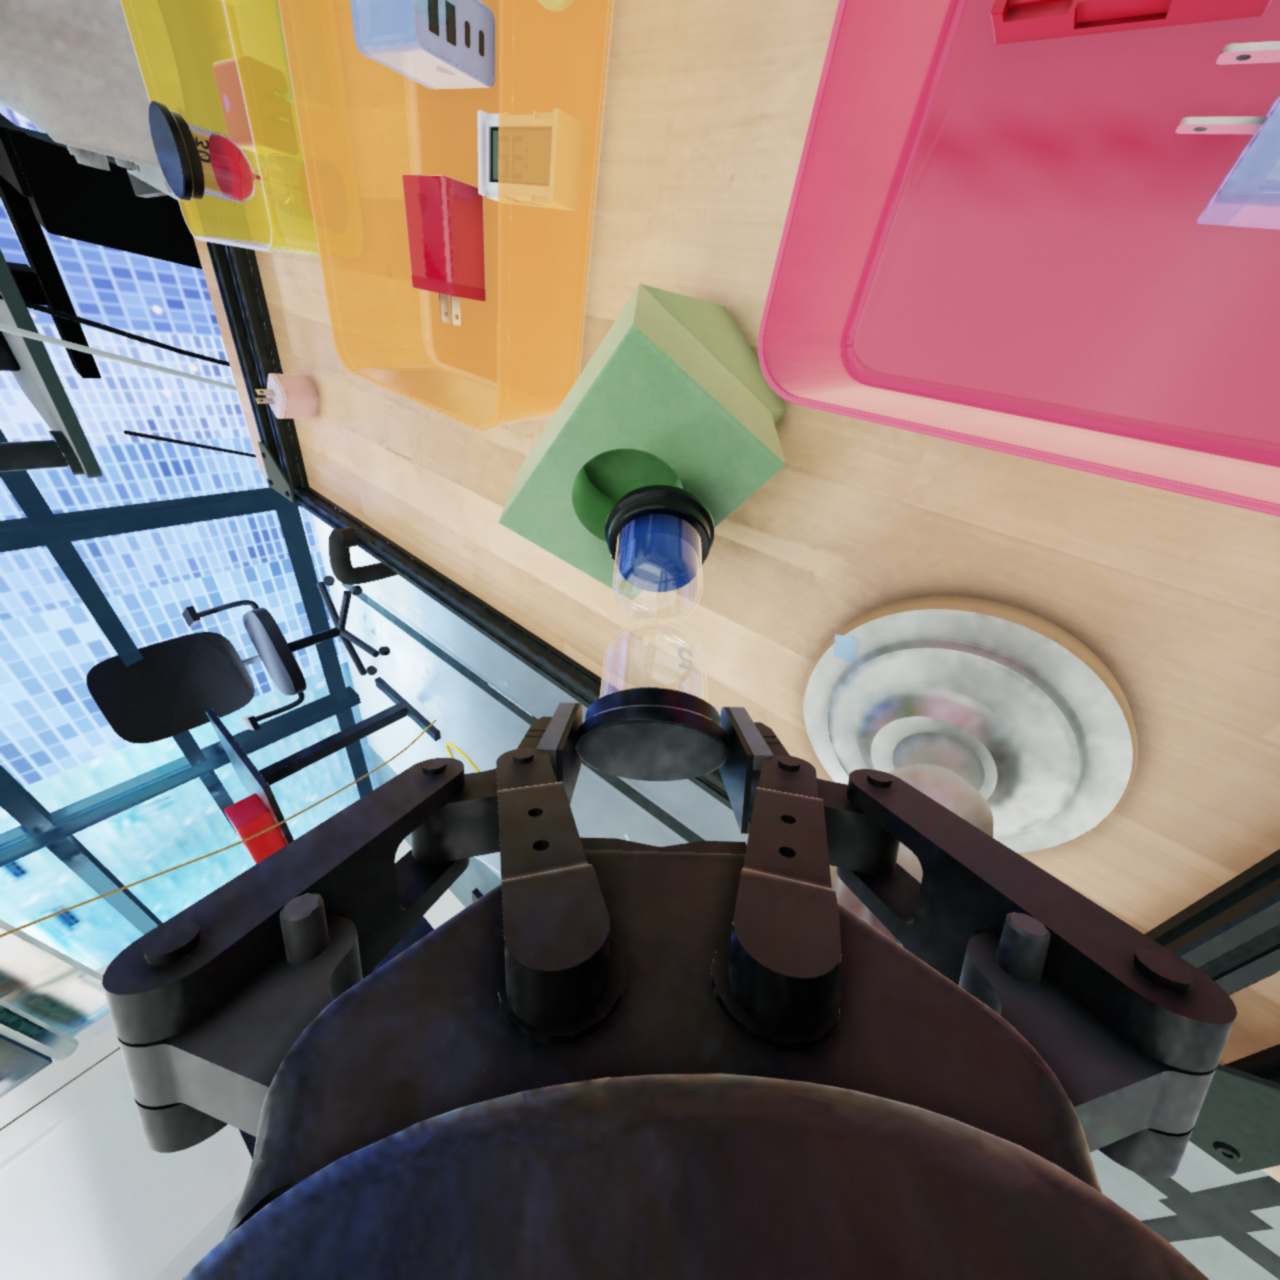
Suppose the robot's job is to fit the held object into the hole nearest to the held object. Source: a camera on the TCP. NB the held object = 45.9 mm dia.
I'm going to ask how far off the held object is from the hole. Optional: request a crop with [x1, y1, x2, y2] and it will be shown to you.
[440, 380, 870, 810]
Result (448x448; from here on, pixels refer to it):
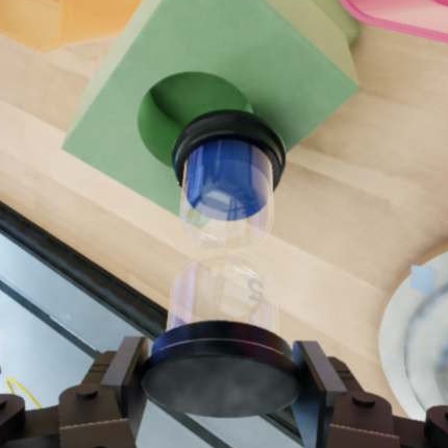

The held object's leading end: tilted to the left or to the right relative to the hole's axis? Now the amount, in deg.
0 degrees

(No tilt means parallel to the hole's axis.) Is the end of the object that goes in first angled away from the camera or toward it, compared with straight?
toward

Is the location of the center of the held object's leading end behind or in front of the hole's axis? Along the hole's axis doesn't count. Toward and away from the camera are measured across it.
Behind

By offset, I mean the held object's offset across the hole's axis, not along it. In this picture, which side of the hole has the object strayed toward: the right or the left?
It has strayed toward the right.
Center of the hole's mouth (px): (195, 127)
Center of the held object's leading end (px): (228, 155)
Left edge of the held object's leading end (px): (172, 152)
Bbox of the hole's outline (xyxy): [137, 71, 254, 173]
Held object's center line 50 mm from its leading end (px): (225, 251)
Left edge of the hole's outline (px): (137, 123)
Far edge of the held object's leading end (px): (224, 195)
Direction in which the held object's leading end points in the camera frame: [0.05, -0.81, 0.59]
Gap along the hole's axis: 8.5 mm
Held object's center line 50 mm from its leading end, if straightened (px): (226, 245)
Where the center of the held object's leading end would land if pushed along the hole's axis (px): (229, 143)
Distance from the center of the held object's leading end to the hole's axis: 15.7 mm
